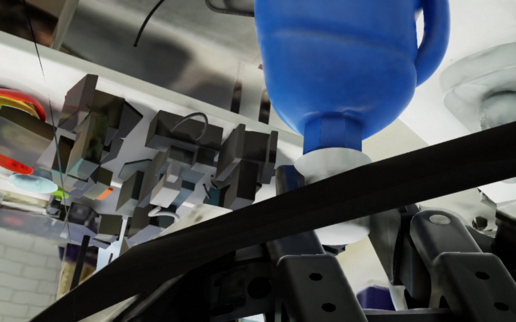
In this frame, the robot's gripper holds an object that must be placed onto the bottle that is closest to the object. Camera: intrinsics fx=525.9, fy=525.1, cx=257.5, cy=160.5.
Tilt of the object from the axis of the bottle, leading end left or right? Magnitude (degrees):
Left, 6.5°
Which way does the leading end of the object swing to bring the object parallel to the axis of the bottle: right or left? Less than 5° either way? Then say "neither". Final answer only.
Right
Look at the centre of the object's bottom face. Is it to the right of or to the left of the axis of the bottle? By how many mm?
0 mm
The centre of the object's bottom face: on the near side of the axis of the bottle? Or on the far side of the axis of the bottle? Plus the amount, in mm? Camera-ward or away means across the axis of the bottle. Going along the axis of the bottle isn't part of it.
Near side, 2 mm
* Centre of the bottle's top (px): (332, 160)
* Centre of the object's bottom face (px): (332, 165)
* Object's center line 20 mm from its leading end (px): (337, 224)
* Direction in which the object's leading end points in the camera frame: [-0.01, -0.88, 0.47]
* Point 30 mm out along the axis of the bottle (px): (328, 248)
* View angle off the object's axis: 62.9°
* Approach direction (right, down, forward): [0.10, -0.88, 0.46]
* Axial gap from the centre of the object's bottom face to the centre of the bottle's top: 3 mm
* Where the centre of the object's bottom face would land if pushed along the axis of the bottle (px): (332, 156)
